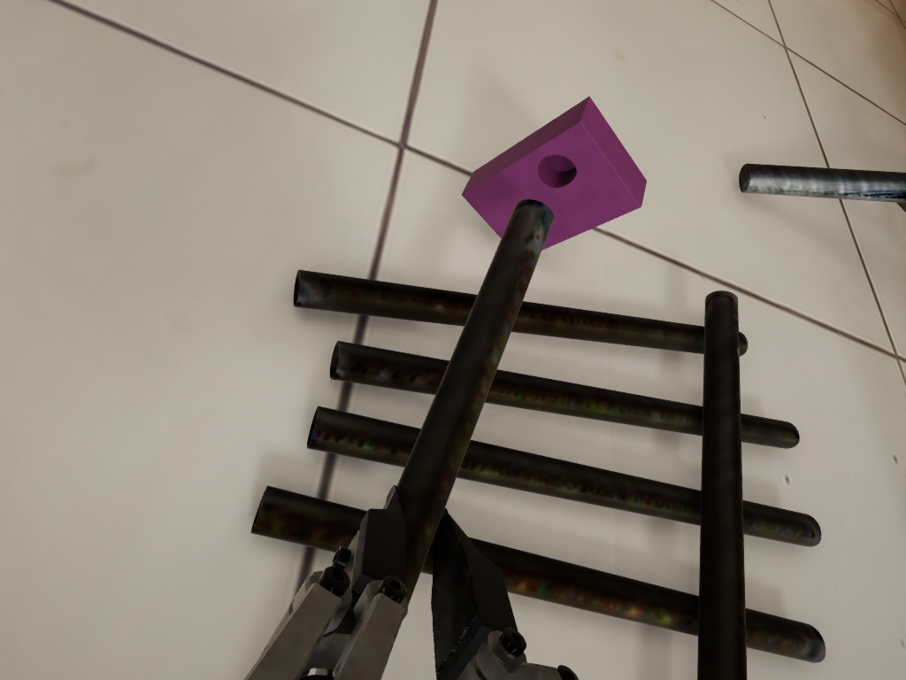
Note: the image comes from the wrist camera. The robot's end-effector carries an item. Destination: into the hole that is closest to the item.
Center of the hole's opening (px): [556, 171]
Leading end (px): [533, 214]
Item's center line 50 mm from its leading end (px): [498, 303]
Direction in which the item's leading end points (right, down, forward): [0.36, -0.83, 0.43]
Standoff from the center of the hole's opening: 34.7 mm
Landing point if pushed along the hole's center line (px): [551, 169]
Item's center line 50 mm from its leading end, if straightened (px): [503, 294]
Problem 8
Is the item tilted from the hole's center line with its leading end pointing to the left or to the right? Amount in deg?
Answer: Right, 1°
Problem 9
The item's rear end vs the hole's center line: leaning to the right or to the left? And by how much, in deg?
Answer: Left, 1°
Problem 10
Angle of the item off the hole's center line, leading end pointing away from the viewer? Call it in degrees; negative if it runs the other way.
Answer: -8
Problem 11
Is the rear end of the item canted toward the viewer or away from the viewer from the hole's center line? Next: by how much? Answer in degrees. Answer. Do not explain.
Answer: Away, 8°
